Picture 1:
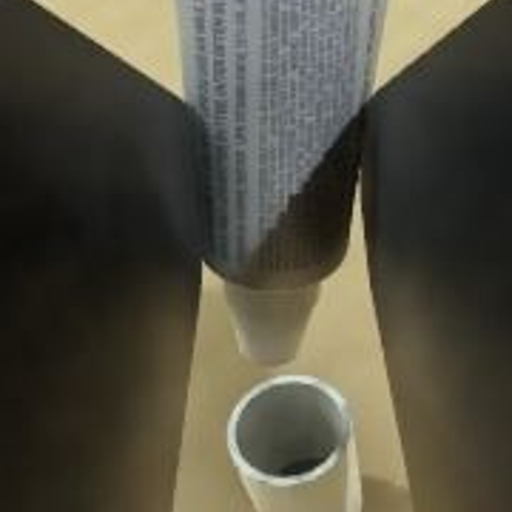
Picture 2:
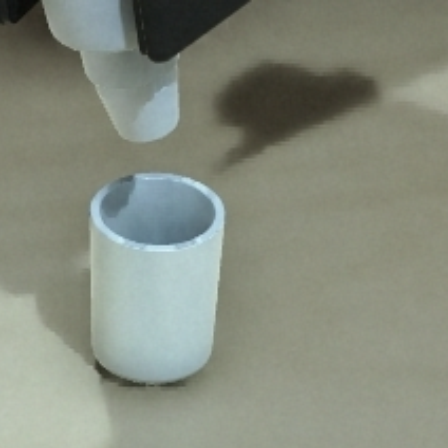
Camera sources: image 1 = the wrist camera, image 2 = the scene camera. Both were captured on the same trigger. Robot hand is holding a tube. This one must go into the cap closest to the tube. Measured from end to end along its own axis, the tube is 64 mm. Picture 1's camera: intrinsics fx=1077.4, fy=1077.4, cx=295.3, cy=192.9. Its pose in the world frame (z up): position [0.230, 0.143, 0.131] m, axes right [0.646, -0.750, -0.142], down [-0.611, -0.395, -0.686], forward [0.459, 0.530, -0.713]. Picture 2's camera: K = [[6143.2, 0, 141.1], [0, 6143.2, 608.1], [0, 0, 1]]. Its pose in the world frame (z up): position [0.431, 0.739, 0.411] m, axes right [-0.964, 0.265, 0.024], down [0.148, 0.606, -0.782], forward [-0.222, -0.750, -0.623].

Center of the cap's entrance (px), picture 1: (288, 428)
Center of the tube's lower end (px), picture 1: (270, 348)
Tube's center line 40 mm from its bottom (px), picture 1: (281, 34)
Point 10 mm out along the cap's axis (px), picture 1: (275, 380)
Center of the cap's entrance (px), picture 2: (157, 211)
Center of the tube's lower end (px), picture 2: (149, 127)
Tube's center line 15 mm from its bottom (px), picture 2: (120, 16)
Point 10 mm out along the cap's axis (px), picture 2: (159, 136)
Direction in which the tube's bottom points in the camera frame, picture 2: [0.21, 0.75, 0.63]
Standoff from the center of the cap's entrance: 13 mm
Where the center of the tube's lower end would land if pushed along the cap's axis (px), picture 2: (146, 222)
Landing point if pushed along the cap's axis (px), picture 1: (286, 409)
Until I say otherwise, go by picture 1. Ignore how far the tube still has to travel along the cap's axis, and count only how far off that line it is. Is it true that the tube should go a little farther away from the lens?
No
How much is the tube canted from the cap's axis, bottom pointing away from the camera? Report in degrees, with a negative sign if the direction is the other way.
-6
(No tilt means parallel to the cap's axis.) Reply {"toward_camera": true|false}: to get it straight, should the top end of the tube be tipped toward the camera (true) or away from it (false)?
{"toward_camera": true}
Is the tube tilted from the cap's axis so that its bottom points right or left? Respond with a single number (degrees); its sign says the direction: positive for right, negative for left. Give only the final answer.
-12
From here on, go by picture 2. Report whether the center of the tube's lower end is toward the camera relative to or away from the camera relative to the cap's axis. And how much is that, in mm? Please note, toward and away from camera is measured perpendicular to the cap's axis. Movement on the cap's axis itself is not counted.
Toward, 2 mm
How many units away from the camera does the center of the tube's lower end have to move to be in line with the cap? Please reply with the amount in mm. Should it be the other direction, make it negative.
+2
